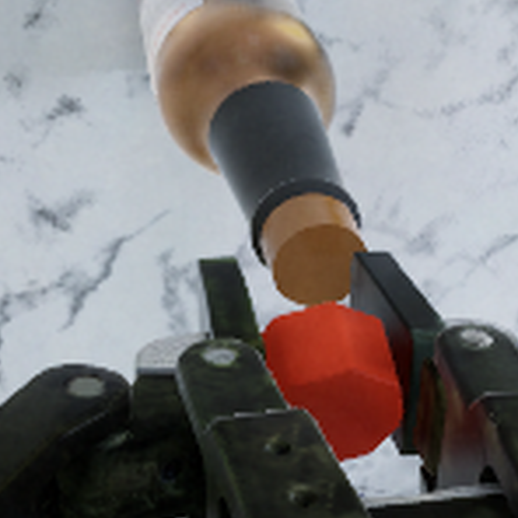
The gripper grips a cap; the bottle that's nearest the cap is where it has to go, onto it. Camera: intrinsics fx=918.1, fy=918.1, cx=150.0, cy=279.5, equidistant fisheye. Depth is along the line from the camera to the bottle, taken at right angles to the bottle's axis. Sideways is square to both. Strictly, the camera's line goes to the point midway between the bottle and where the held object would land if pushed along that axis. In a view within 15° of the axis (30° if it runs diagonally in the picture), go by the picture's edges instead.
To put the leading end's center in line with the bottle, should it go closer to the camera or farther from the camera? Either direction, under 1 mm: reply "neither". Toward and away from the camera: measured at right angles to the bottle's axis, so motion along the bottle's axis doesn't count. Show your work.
Leading end at (316, 356), bottle at (321, 266)
Gap along the axis ≈ 35.8 mm
Pushed straight on, it lands at (277, 240)
Its miss has a component of 39.4 px closer to the camera
Scale that way ≈ 4.12 px/mm
Offset = 39.4 / 4.12 = 9.6 mm
Final answer: farther

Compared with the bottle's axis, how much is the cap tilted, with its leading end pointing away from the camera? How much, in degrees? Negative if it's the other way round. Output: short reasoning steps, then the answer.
If it were straight, the cap would be seen about 42° from end-on
It's seen about 48° from end-on
Its back end leans 48 - 42 = 6° farther from the camera, so its leading end points closer to the camera
Final answer: -6
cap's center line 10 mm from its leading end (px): (328, 402)
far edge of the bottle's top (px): (333, 304)
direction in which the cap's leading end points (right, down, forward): [-0.06, -0.65, 0.75]
